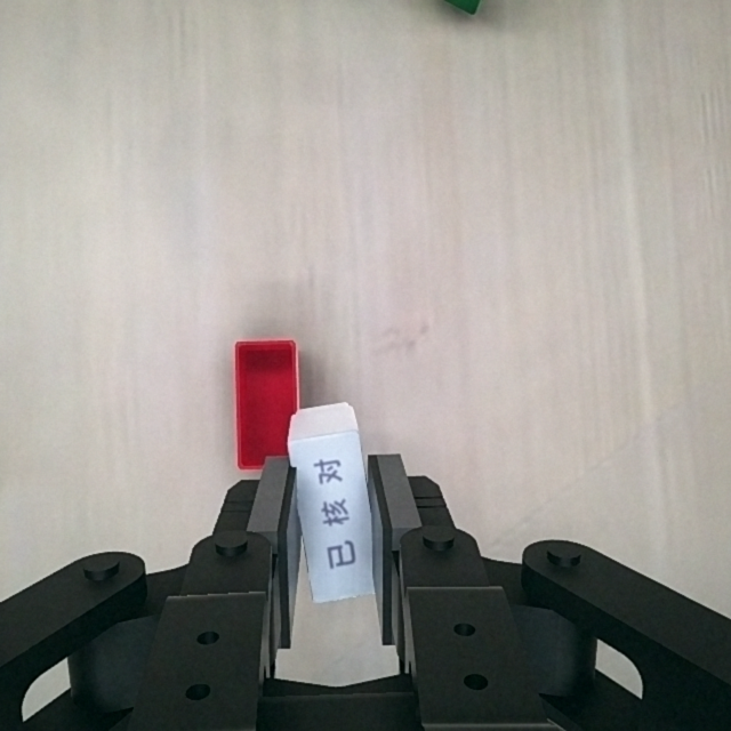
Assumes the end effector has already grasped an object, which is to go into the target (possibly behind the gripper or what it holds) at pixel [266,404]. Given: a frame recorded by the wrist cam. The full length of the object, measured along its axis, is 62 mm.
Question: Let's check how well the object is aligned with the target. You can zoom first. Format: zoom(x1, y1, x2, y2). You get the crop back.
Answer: zoom(120, 210, 510, 600)
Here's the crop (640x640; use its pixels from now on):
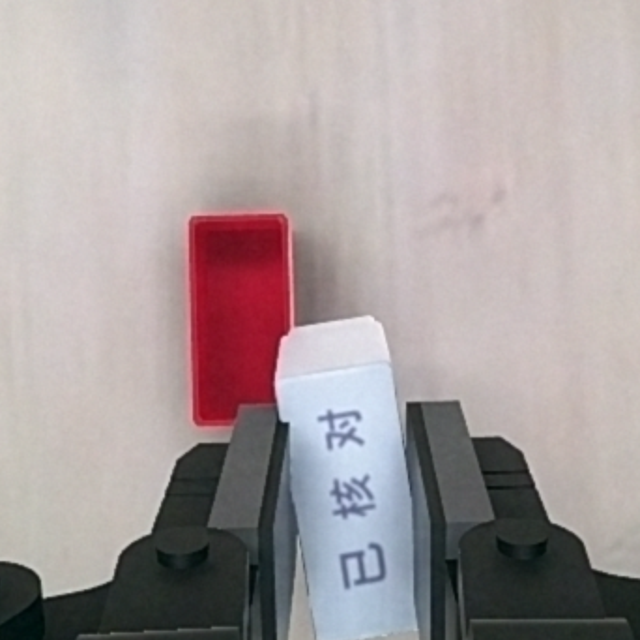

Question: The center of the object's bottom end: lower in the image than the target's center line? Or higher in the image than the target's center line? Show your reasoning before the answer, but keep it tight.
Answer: Leading end at [346, 419], target at [240, 319]
Gap along the axis ≈ 3.9 mm
Pushed straight in, it lands at [345, 418]
Its miss has a component of 98.8 px toward the bottom of the picture
Scale that way ≈ 5.7 px/mm
Offset = 98.8 / 5.7 = 17.3 mm
=> lower

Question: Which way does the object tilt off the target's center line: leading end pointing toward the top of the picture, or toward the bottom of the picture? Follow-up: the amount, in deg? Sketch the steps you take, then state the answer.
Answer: Leading end at [346, 419]
50 mm back along its center line: [351, 483]
If it were straight, that would be at [351, 450]
The difference has a component of 33.4 px toward the bottom of the picture
At about 7.64 px/mm, that's 33.4 / 7.64 = 4.4 mm
Its tail end leans asin(4.4 / 50) = 5° that way, so its leading end points toward the top of the picture
=> 5° up

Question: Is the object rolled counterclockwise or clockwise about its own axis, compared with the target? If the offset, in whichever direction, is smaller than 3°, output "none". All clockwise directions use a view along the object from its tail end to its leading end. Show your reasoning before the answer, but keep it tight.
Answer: Across its leading end, its midline runs from [303, 426] to [388, 412]
Matched to the target, that would run from [303, 421] to [389, 418]
So it's rolled about 7° counterclockwise
=> counterclockwise

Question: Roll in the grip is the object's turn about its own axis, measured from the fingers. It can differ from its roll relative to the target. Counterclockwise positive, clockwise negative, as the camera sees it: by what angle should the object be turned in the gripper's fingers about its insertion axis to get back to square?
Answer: -8°

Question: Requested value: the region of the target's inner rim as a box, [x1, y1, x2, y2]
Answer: [193, 218, 287, 421]

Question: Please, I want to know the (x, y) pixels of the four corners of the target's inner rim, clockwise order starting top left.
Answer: [193, 221], [282, 218], [287, 418], [198, 421]

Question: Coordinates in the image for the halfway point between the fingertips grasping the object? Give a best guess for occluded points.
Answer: [352, 495]
